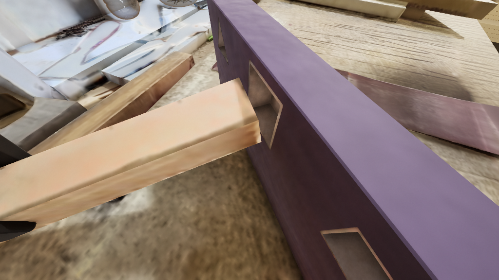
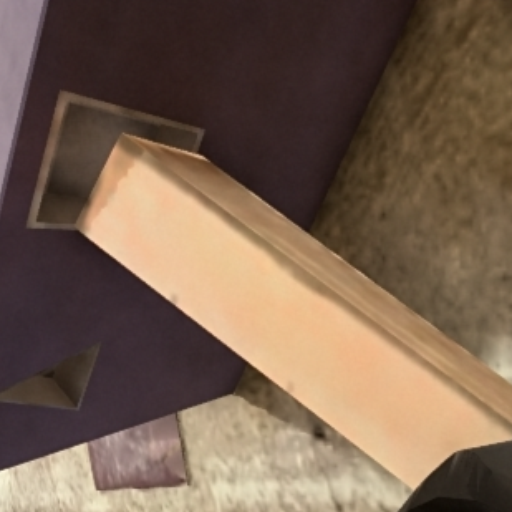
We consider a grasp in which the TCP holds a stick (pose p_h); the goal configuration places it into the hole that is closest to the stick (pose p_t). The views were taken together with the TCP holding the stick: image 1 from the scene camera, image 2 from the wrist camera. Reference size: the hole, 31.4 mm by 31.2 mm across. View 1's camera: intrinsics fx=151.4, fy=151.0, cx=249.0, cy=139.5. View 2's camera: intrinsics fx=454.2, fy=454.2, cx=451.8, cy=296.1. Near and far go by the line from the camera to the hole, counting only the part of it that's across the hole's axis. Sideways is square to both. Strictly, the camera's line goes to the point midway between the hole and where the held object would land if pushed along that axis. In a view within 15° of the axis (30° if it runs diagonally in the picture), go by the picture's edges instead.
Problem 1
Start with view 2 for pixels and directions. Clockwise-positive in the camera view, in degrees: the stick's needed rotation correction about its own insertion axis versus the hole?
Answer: -8°

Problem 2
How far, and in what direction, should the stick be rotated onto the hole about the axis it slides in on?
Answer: 8 degrees counterclockwise

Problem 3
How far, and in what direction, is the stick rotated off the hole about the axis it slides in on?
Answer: 8 degrees clockwise

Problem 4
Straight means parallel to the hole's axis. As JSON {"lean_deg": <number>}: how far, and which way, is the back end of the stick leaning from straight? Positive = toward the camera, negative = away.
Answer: {"lean_deg": -11}

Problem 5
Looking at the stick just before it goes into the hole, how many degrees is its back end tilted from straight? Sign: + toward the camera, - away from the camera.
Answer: -11°

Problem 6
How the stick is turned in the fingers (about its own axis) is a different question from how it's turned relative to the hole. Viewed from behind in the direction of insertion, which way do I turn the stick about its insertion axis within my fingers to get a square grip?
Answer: Anticlockwise

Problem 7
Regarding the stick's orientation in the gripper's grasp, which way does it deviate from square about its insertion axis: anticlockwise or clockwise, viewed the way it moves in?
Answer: Clockwise

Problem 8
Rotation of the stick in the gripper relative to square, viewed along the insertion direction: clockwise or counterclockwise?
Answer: Clockwise

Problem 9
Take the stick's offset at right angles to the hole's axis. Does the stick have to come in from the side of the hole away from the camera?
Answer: Yes

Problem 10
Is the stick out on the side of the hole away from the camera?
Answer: Yes

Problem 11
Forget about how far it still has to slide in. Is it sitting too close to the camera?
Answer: No
